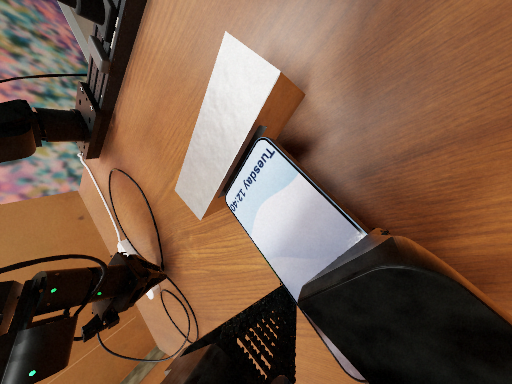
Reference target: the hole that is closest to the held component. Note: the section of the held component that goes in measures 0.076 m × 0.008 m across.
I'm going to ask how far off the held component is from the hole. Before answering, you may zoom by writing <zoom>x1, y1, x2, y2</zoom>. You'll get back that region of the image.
<zoom>130, 70, 350, 290</zoom>
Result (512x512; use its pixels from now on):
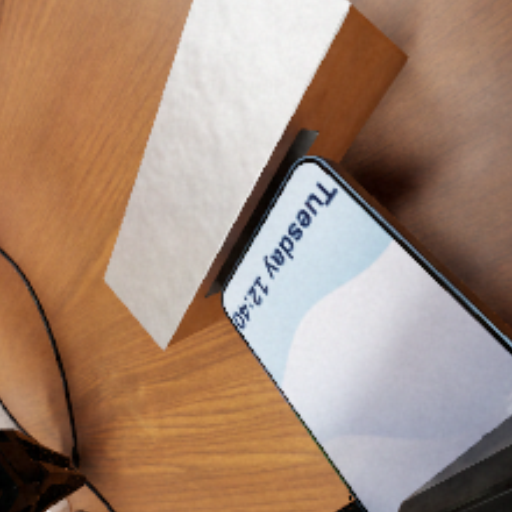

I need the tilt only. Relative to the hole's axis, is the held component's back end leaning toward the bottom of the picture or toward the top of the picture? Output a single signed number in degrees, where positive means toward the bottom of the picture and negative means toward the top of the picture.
5

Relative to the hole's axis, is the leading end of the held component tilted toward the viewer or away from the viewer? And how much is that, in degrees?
away, 9°
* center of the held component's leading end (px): (260, 233)
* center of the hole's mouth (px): (254, 225)
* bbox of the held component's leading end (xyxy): [218, 154, 312, 293]
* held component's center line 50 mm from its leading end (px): (345, 335)
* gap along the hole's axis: 4.5 mm
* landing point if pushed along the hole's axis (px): (252, 225)
